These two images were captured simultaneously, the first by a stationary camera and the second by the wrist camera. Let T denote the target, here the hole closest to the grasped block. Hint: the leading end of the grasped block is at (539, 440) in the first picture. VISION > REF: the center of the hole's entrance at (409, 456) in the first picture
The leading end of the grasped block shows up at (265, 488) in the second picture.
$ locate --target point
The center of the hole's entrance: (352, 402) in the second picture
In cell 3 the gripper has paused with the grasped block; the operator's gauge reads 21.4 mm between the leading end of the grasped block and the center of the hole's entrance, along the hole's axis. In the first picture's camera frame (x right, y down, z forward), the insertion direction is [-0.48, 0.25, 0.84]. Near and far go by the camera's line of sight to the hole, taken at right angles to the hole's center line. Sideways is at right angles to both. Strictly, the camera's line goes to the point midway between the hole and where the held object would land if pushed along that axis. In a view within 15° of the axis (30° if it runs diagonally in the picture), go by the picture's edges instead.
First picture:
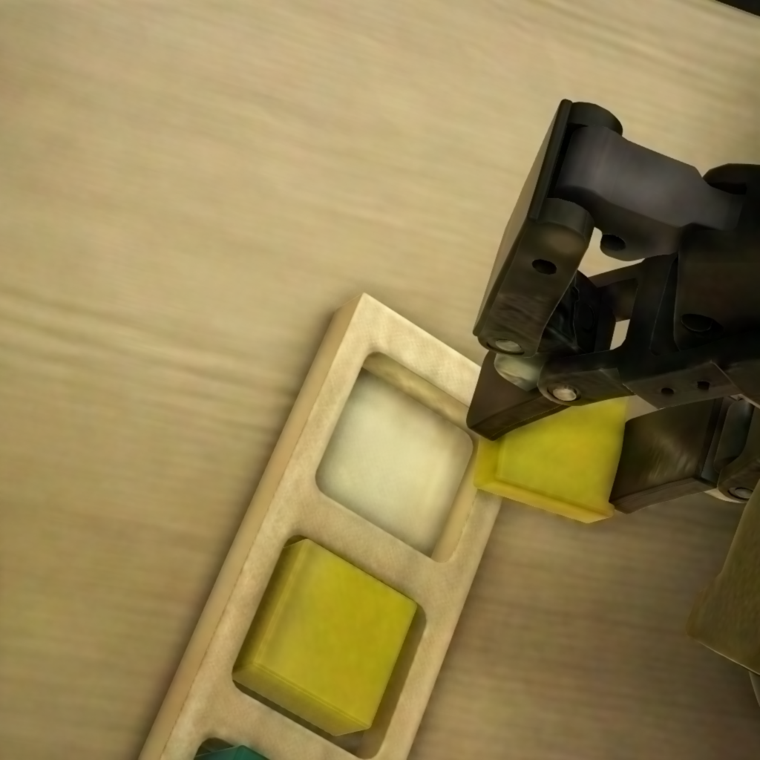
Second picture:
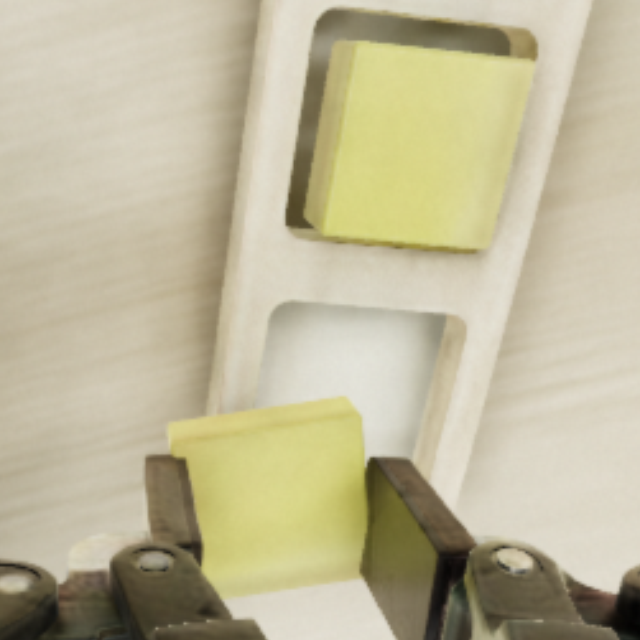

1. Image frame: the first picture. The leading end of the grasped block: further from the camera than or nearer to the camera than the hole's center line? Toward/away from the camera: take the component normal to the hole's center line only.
Further
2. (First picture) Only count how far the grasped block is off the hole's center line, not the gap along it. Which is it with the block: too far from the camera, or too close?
Too far from the camera, 20.8 mm.
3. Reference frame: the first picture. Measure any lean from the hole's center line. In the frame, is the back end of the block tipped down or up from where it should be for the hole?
down
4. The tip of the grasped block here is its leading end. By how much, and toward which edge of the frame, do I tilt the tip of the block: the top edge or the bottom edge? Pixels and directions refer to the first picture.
2° toward the bottom edge
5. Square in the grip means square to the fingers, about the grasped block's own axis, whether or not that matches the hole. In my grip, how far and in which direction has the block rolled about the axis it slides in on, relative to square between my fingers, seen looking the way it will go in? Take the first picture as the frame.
10° counterclockwise
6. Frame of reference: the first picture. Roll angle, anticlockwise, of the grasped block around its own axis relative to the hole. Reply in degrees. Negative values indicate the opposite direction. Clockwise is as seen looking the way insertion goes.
14
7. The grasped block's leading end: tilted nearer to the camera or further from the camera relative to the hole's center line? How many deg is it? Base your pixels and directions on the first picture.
Further, 1°
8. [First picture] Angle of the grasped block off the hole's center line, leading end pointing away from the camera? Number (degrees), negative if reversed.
1
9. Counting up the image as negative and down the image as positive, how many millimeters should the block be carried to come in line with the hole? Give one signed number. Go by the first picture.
-8.5 mm
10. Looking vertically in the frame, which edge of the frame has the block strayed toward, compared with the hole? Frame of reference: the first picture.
The bottom edge
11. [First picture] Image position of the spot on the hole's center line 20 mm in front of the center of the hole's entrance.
(452, 436)
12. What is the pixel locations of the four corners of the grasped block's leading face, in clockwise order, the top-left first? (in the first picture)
(489, 355), (604, 396), (588, 525), (470, 487)
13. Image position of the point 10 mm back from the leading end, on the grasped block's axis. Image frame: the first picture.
(563, 432)
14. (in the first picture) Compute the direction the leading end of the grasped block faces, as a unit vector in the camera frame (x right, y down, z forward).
[-0.49, 0.22, 0.85]
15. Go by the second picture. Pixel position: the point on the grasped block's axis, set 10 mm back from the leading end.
(274, 511)
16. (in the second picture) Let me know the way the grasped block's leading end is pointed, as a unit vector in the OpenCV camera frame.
[-0.03, -0.40, 0.92]
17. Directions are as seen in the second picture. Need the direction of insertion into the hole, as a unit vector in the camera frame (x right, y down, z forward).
[-0.05, -0.43, 0.90]
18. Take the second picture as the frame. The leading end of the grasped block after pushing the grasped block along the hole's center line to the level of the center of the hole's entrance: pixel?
(247, 443)
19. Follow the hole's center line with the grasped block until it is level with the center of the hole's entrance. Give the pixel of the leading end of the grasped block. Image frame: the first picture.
(490, 460)
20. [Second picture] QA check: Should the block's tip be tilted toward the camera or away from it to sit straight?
The tip should be tilted 2° toward the camera.
